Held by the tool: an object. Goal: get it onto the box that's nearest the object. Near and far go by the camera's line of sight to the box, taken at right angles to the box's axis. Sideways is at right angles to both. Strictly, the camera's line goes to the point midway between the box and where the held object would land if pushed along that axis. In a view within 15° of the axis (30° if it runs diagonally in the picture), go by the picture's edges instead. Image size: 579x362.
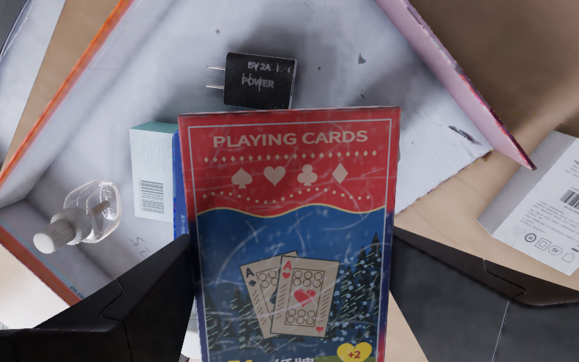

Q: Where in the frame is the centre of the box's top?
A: (215, 203)
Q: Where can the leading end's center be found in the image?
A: (285, 240)
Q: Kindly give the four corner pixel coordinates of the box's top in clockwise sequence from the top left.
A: (170, 127), (267, 138), (255, 270), (172, 256)
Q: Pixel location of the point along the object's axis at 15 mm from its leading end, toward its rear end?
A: (290, 260)
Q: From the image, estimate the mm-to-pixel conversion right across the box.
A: 1.6
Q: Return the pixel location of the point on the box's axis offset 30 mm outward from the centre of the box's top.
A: (199, 224)
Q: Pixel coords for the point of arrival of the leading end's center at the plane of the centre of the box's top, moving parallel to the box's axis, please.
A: (301, 168)
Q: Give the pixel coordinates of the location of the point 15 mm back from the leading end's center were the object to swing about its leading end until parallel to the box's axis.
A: (279, 264)
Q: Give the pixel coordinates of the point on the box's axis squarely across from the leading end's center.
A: (150, 286)
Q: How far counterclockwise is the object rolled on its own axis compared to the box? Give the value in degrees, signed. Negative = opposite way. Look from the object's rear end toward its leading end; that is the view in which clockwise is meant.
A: 7
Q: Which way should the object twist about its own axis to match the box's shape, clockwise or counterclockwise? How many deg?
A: clockwise, 7 degrees
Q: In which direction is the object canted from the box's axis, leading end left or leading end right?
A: left
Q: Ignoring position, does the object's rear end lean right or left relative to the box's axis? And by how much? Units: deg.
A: right, 8 degrees
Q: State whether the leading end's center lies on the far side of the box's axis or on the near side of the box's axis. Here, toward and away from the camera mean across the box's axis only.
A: near side
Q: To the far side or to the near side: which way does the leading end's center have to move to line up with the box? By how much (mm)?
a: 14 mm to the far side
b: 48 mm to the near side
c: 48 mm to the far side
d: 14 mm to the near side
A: c
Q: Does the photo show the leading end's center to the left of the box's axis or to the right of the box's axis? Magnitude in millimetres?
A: right, 36 mm
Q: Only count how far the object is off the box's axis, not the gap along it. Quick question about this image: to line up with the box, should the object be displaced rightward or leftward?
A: It should be displaced leftward.
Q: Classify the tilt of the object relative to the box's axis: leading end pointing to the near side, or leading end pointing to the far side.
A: far side
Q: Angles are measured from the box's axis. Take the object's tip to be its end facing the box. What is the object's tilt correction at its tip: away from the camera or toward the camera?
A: The tip needs 11° toward the camera.
